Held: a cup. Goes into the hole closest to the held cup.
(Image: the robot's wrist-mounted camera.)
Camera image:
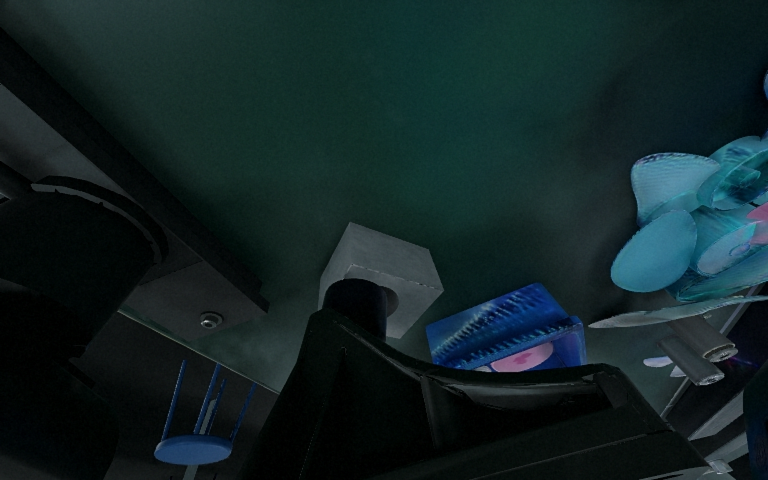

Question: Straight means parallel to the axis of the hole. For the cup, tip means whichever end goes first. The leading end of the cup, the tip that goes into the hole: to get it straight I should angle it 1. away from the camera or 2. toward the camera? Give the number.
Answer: 1
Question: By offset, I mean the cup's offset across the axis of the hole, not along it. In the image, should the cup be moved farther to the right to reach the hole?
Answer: Yes
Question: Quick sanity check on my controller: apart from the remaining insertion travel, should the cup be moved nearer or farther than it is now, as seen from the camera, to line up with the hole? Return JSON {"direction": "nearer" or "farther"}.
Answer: {"direction": "farther"}
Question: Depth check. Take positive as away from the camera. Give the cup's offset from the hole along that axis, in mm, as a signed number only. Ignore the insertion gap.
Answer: -25.0
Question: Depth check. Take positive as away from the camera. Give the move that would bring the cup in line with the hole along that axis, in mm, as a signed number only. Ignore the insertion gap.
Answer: +25.0
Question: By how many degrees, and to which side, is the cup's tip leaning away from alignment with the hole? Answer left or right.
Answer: 9 degrees, right
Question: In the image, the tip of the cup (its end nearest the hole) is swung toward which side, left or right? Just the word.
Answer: right
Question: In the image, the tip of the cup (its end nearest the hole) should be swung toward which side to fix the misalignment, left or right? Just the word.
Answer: left
